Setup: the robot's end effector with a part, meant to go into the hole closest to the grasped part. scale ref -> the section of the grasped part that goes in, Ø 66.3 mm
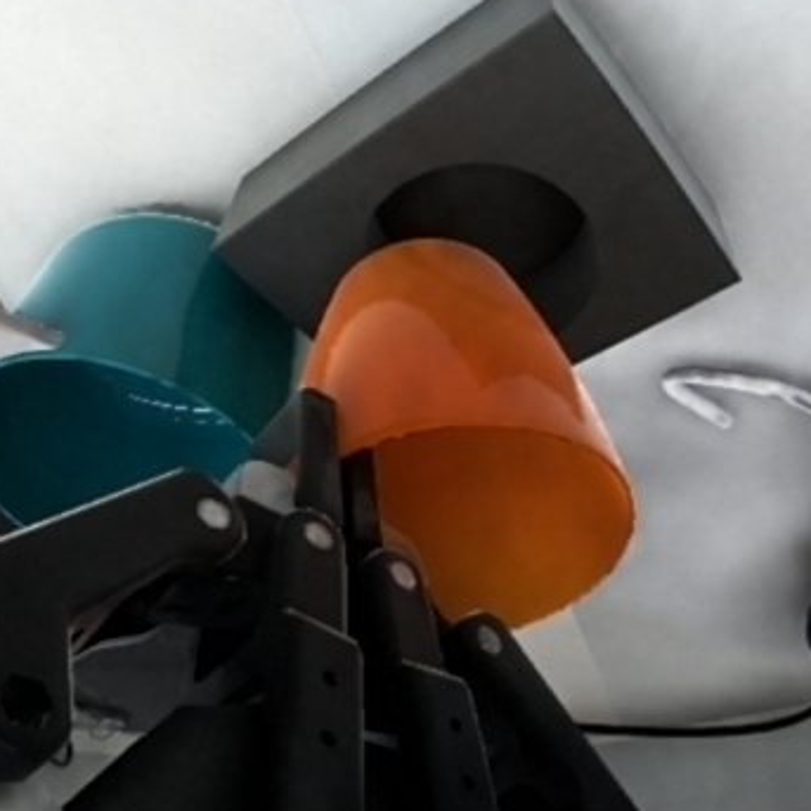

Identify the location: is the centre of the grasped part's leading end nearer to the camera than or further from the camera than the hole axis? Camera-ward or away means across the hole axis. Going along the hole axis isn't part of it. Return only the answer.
Further
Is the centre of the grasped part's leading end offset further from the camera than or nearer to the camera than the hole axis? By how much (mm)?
8.8 mm further
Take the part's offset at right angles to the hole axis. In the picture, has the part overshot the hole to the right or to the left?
It has overshot to the left.
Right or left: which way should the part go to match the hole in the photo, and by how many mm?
Right, 14.3 mm
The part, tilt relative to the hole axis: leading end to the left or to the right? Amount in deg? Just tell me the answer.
9° left
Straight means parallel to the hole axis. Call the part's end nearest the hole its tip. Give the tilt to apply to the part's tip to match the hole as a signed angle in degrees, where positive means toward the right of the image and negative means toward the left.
+9°
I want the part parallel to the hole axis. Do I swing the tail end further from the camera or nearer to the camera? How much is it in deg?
2° further
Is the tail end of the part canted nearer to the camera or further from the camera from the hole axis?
Nearer
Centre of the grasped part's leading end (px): x=423, y=315
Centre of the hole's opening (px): x=479, y=267
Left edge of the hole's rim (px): x=358, y=259
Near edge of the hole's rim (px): x=487, y=162
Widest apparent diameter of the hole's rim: 241 px
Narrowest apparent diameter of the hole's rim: 191 px
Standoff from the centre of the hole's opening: 11.7 mm
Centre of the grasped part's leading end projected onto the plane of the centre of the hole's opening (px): x=426, y=288
